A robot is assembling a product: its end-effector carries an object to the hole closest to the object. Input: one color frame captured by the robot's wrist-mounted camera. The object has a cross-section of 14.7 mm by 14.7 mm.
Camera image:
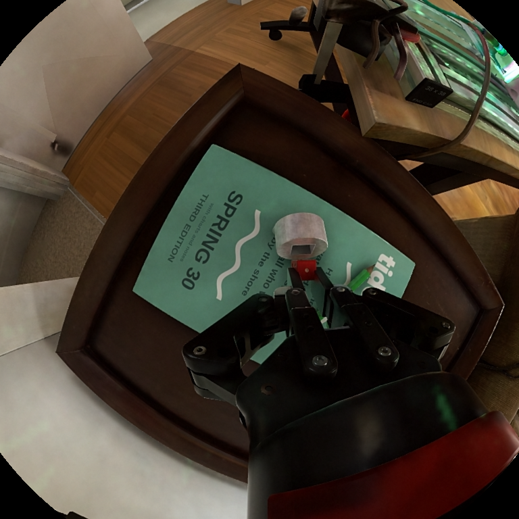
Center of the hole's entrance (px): (302, 249)
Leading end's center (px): (303, 260)
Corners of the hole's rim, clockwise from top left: (292, 245), (315, 244), (311, 253), (290, 254)
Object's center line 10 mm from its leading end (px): (303, 273)
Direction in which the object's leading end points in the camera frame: [-0.03, -1.00, 0.01]
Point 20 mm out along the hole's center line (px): (305, 276)
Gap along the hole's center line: 4 mm
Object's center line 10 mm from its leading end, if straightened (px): (304, 272)
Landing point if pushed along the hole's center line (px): (302, 254)
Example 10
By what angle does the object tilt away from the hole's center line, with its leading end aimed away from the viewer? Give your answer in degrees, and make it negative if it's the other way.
-21
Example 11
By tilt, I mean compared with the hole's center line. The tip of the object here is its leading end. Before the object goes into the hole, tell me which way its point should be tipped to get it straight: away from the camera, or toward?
Away
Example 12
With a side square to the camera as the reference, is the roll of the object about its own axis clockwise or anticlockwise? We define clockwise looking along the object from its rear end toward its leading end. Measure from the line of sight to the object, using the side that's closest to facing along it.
Clockwise
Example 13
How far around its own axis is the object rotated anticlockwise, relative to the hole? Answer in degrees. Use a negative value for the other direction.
-10
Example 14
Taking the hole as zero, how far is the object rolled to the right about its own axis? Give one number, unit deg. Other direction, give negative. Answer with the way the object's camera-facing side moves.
10
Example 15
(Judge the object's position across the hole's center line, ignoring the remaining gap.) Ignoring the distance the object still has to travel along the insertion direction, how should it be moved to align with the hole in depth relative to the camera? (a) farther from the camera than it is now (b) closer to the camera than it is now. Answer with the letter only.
b
